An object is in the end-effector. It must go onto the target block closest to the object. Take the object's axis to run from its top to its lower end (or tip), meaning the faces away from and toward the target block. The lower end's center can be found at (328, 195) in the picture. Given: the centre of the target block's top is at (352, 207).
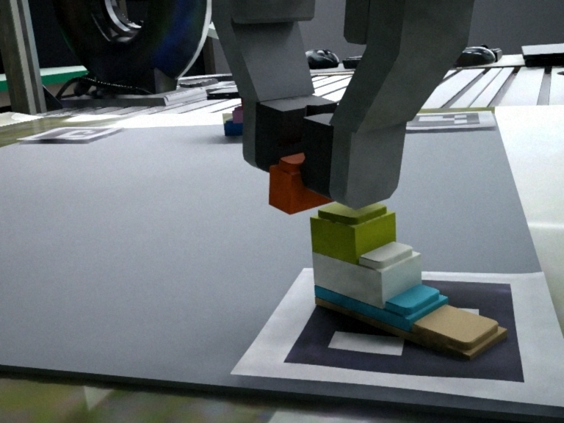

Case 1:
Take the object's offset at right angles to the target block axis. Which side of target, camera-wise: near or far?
Near.
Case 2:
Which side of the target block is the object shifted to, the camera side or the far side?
The camera side, 6.8 mm.
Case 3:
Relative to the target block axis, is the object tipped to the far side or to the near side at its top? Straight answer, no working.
near side
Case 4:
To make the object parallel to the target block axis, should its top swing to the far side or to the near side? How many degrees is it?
far side, 6°
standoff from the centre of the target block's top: 0.54 cm
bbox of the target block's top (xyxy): [314, 197, 390, 218]
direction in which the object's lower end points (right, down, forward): [-0.04, 0.92, 0.39]
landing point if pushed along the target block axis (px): (329, 216)
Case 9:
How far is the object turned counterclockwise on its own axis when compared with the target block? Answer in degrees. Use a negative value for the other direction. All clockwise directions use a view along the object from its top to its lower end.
-1
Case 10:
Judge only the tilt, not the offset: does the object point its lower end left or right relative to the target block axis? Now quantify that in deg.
left, 7°
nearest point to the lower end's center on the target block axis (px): (351, 187)
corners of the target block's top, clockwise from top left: (314, 209), (350, 197), (390, 205), (353, 218)
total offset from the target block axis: 0.90 cm
